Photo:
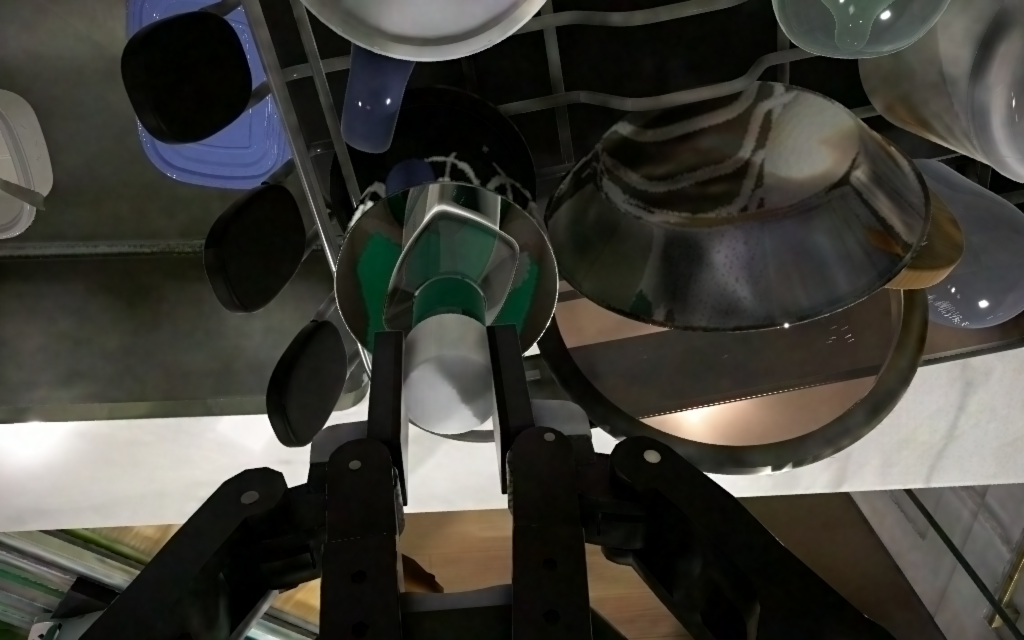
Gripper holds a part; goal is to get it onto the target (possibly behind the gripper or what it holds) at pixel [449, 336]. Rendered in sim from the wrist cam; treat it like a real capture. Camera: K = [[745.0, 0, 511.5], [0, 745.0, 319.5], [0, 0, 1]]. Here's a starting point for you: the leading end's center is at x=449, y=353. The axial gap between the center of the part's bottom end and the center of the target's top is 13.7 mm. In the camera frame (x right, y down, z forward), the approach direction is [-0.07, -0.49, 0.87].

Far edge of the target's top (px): x=449, y=368
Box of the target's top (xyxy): [411, 303, 486, 368]
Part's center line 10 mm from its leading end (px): x=450, y=376
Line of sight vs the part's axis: 33.0 degrees
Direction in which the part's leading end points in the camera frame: [-0.08, -0.51, 0.86]
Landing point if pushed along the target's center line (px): x=449, y=326
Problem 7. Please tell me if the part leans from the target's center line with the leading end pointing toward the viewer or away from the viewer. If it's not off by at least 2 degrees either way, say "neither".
neither
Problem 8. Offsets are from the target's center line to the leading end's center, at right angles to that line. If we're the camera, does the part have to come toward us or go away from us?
away from us
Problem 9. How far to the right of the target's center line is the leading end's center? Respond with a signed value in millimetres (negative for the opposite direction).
+0.2
